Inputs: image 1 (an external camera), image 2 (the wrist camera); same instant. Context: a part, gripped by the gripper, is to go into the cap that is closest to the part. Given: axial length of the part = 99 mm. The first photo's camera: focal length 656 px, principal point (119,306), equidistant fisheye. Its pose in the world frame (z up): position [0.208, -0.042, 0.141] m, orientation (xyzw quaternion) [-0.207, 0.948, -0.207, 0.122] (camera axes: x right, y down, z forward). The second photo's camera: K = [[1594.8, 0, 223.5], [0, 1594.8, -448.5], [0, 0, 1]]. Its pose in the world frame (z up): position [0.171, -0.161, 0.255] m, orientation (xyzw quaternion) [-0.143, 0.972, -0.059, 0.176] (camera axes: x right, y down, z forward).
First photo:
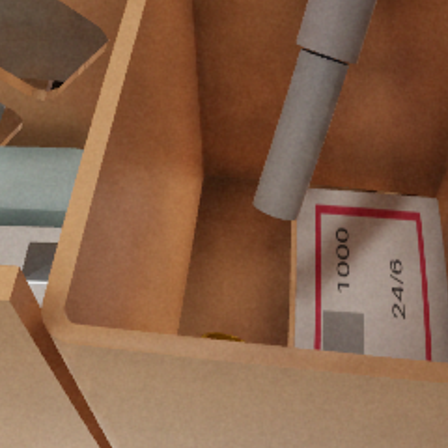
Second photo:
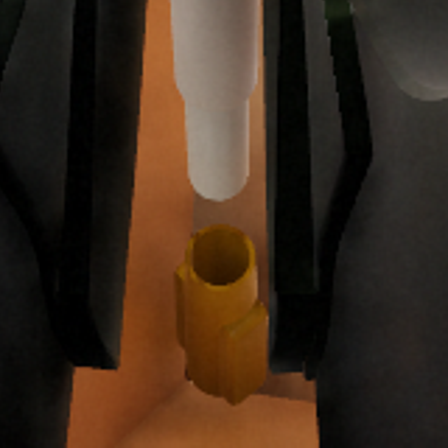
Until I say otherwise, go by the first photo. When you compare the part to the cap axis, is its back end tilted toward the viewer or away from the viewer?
toward
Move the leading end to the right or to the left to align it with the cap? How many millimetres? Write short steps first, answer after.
Leading end at (275,209), cap at (228,344)
Gap along the axis ≈ 25.4 mm
Pushed straight in, it lands at (231,352)
Its miss has a component of 5.0 px to the right
Scale that way ≈ 5.79 px/mm
Offset = 5.0 / 5.79 = 0.9 mm
Final answer: left, 0.9 mm
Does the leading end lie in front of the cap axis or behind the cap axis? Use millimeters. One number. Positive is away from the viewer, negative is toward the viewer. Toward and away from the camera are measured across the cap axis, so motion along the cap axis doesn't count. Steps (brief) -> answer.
The first photo: leading end at (275,209), cap at (228,344)
The second photo: leading end at (218,170), cap at (220,257)
Let g be the gap along the axis, d the offset away from the first photo's camera, and s the offset to the right in the first photo
s ≈ 0.9 mm
In the first photo it looks 22.6 mm out along the axis: 0.93 g + 0.36 d = 22.6
In the second photo it looks 10.0 mm out along the axis: 0.5 g + 0.82 d - 0.26 s = 10.0
Solving: g = 25.5 mm, d = -3.1 mm
Final answer: -3.1
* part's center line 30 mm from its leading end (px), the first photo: (334,28)
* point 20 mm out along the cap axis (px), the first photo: (261,236)
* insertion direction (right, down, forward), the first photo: [-0.23, 0.91, 0.35]
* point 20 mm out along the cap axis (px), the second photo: (219,172)
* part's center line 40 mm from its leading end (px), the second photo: (215,11)
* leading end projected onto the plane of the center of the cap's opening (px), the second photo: (219,279)
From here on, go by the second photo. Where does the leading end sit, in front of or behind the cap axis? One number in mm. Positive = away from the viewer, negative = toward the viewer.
-3.3
